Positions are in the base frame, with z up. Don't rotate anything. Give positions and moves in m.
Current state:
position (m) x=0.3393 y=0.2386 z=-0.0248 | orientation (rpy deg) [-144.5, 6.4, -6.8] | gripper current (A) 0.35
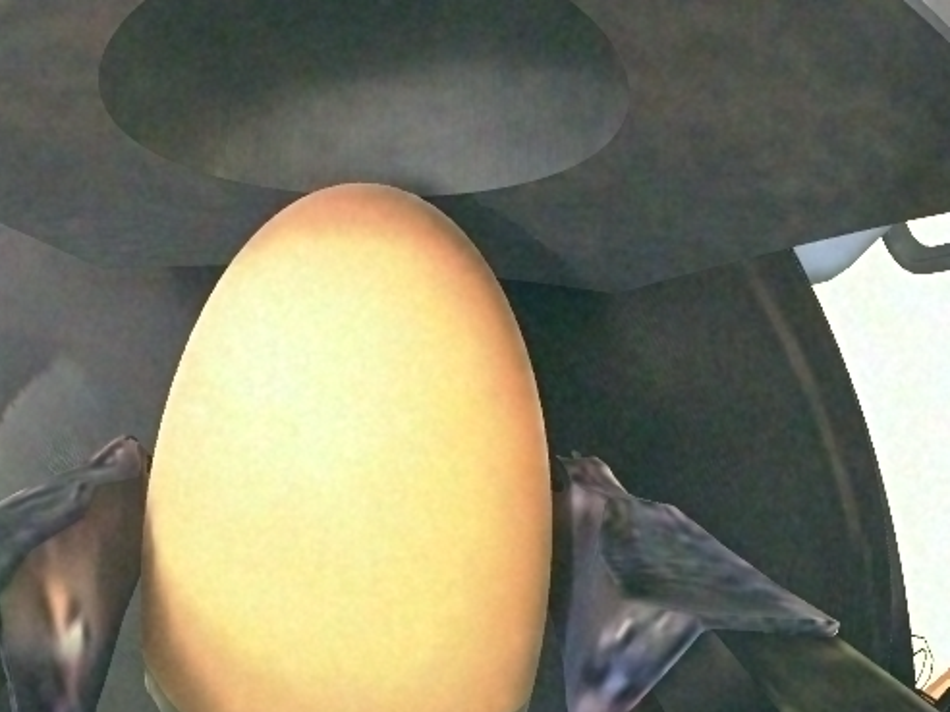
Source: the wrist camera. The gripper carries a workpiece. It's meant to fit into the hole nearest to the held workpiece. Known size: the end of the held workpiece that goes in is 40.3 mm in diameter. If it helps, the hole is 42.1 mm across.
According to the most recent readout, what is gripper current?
0.35 A
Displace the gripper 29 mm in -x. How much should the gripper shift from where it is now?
x=-0.0290 y=0.0000 z=0.0000
